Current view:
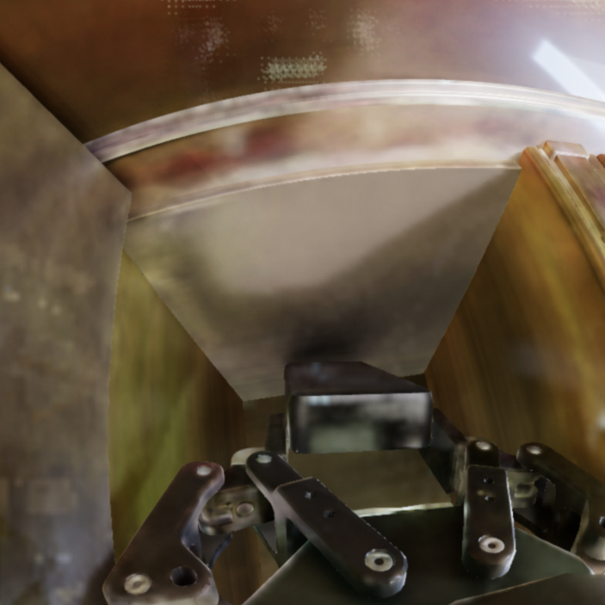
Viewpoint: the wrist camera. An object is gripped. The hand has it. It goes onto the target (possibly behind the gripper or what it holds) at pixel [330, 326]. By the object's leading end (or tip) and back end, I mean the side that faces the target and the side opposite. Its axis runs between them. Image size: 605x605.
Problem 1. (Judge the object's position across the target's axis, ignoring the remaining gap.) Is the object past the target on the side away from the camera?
No
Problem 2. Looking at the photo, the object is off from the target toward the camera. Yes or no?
Yes
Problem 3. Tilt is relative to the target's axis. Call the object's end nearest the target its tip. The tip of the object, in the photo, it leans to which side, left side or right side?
right
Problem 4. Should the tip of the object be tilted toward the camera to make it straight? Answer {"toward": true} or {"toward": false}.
{"toward": false}
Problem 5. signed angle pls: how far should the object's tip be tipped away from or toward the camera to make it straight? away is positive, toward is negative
+27°
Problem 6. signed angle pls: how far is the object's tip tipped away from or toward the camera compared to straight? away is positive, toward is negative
-27°
